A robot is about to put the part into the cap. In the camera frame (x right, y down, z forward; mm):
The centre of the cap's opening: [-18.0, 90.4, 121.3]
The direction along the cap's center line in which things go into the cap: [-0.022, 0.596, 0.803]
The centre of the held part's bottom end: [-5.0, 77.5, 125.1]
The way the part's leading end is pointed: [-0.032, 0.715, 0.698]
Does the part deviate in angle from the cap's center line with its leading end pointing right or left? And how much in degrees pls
Left, 1°

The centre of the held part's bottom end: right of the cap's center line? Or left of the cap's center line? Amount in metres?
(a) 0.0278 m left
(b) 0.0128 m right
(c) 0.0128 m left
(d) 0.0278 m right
b

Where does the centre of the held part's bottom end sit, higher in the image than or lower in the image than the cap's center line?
Higher

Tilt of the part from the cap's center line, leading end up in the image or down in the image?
Down
